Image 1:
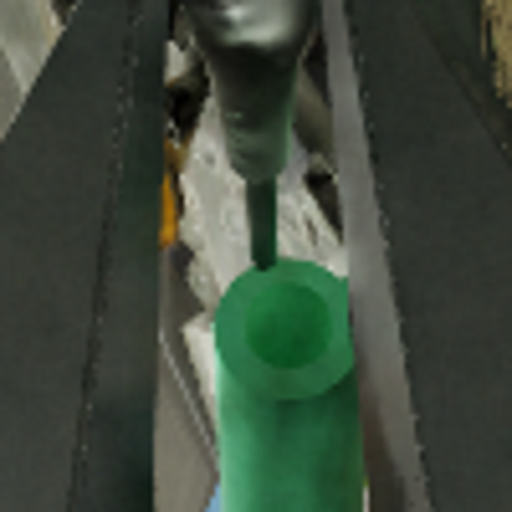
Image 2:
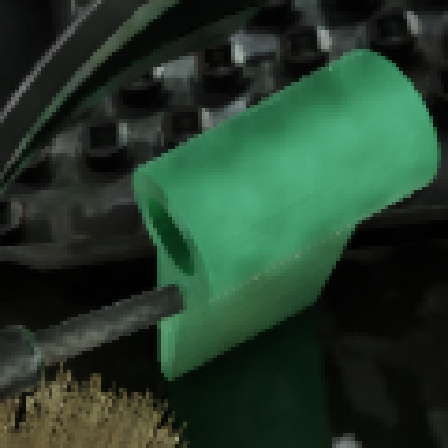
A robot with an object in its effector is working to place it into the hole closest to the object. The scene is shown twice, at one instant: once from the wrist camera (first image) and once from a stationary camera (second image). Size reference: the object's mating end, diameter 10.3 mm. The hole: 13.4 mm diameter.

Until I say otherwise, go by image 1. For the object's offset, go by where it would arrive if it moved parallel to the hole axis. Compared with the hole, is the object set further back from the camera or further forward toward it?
Further back

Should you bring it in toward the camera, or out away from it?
In toward the camera

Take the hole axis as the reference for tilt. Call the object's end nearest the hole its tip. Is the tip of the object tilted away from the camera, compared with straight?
Yes

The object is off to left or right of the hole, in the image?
Left

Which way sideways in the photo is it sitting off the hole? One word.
left

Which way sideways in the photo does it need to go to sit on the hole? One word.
right
